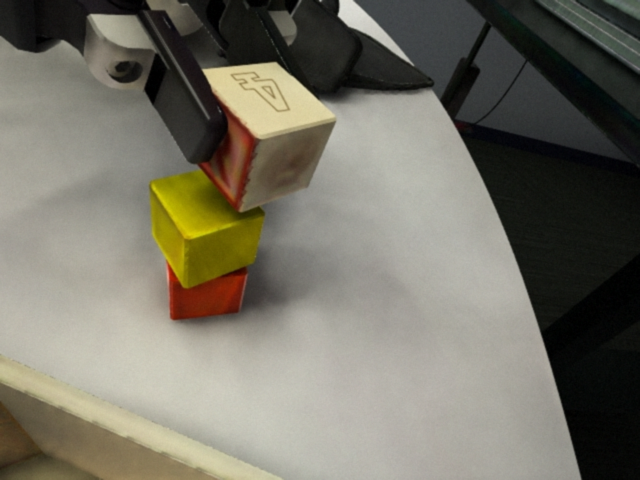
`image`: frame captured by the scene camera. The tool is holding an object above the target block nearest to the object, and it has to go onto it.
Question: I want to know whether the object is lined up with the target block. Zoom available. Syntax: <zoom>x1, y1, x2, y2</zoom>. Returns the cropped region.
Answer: <zoom>80, 0, 370, 290</zoom>
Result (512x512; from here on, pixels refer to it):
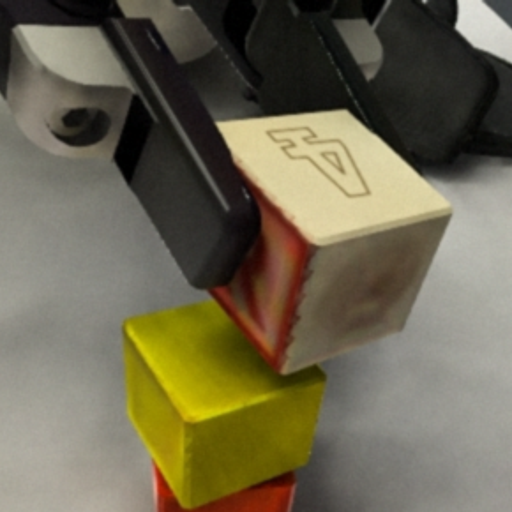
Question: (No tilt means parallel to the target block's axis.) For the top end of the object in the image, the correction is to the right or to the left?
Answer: left
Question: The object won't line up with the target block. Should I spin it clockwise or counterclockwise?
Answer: Spin it 6° clockwise.
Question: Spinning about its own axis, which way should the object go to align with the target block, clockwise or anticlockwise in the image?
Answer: It should go clockwise.
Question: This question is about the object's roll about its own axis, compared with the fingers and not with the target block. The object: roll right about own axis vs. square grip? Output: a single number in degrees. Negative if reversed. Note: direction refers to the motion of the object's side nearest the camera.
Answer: 0
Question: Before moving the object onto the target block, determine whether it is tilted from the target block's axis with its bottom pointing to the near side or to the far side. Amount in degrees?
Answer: far side, 4°
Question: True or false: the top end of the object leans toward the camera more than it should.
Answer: True
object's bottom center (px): (298, 301)
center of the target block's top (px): (226, 347)
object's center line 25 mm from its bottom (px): (329, 186)
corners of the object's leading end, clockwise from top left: (184, 268), (314, 236), (405, 331), (280, 381)
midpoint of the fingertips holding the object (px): (318, 238)
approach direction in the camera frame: [-0.25, 0.67, 0.70]
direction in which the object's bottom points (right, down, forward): [-0.33, 0.61, 0.72]
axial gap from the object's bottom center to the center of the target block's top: 14.2 mm
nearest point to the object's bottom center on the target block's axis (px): (230, 289)
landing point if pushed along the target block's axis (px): (289, 357)
